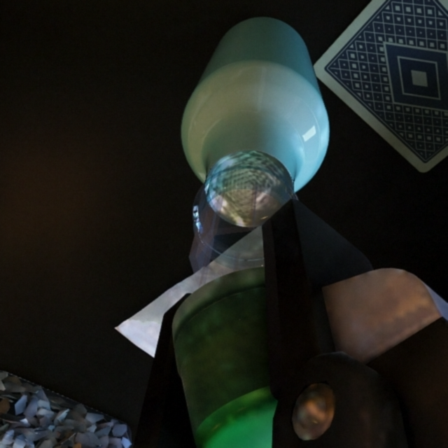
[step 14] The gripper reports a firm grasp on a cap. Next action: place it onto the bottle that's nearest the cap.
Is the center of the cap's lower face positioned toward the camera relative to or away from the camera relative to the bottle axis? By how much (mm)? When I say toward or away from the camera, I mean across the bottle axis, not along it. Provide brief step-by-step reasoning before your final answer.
Leading end at (244, 314), bottle at (241, 267)
Gap along the axis ≈ 11.5 mm
Pushed straight on, it lands at (247, 272)
Its miss has a component of 3.9 px away from the camera
Scale that way ≈ 3.98 px/mm
Offset = 3.9 / 3.98 = 1.0 mm
Final answer: away, 1.0 mm
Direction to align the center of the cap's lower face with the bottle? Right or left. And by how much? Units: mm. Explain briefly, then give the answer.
Leading end at (244, 314), bottle at (241, 267)
Gap along the axis ≈ 11.5 mm
Pushed straight on, it lands at (247, 272)
Its miss has a component of 7.1 px right
Scale that way ≈ 5.11 px/mm
Offset = 7.1 / 5.11 = 1.4 mm
Final answer: left, 1.4 mm
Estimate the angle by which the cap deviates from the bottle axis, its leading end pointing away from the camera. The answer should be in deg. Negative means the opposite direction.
-11
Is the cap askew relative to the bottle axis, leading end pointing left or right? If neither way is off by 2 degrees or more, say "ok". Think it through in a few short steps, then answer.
Leading end at (244, 314)
10 mm back along its center line: (260, 366)
If it were straight, that would be at (240, 360)
The difference has a component of 20.6 px right
At about 6.39 px/mm, that's 20.6 / 6.39 = 3.2 mm
Its tail end leans asin(3.2 / 10) = 19° that way, so its leading end points left
Final answer: left
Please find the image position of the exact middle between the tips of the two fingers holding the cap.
(259, 281)
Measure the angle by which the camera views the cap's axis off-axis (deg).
58 degrees
